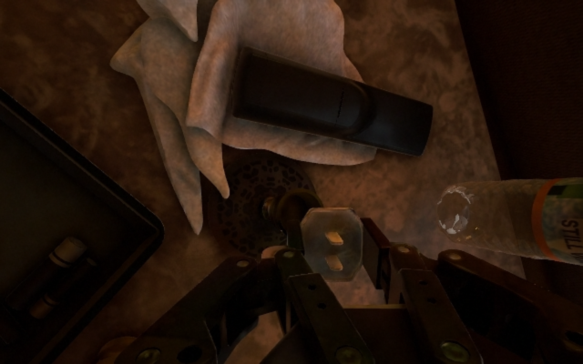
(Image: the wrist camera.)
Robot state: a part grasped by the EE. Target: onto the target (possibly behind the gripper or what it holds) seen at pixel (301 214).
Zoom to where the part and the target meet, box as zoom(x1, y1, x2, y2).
zoom(240, 180, 410, 350)
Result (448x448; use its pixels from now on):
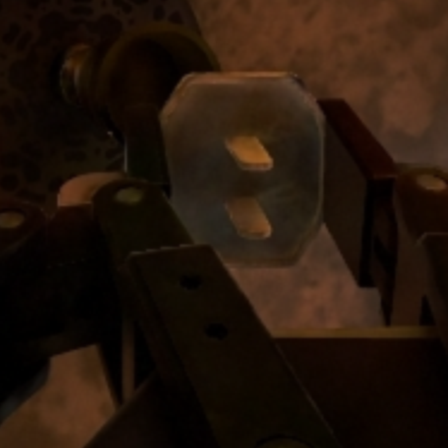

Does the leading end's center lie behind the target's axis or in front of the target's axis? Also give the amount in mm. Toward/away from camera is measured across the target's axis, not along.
14.3 mm behind

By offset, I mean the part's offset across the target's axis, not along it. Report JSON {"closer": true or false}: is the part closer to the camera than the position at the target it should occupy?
{"closer": false}

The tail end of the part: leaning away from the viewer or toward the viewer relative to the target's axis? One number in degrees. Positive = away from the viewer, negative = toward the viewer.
-13

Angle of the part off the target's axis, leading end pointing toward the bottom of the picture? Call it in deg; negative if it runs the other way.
-13

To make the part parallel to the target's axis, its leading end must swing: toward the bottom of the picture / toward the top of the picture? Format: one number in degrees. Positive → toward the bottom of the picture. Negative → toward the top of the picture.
13
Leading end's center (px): [238, 168]
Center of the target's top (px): [161, 89]
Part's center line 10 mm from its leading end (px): [248, 184]
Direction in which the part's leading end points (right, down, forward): [-0.05, -0.11, 0.99]
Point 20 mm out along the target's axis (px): [197, 95]
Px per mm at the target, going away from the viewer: 4.3
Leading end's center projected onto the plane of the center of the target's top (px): [207, 158]
